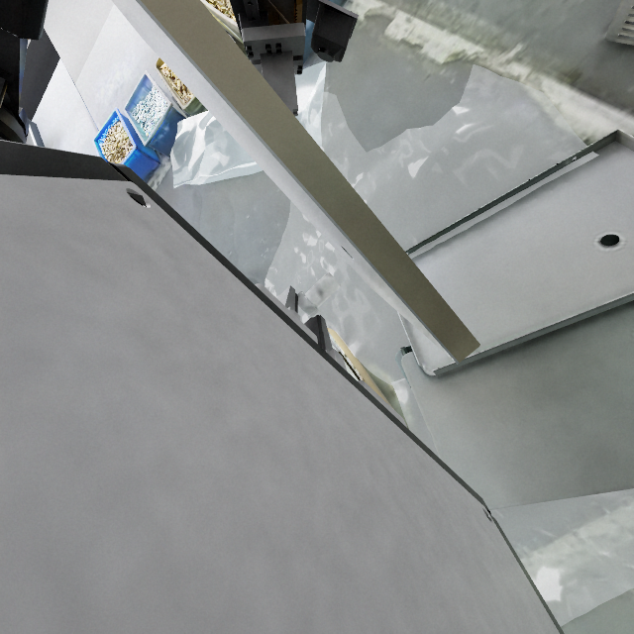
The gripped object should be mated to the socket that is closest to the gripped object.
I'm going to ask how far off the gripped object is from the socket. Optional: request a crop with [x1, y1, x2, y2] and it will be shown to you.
[290, 230, 390, 330]
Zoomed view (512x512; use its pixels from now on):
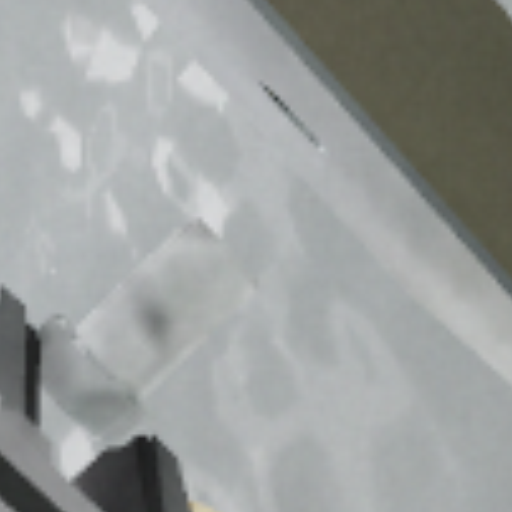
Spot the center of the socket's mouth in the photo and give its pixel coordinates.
[295, 118]
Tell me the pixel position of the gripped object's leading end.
[229, 249]
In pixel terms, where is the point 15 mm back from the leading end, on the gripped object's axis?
[131, 342]
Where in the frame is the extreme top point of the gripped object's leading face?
[195, 212]
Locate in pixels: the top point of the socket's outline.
[259, 81]
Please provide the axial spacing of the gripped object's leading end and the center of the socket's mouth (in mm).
15.0
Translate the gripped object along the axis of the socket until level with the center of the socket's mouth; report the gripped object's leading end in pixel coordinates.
[329, 153]
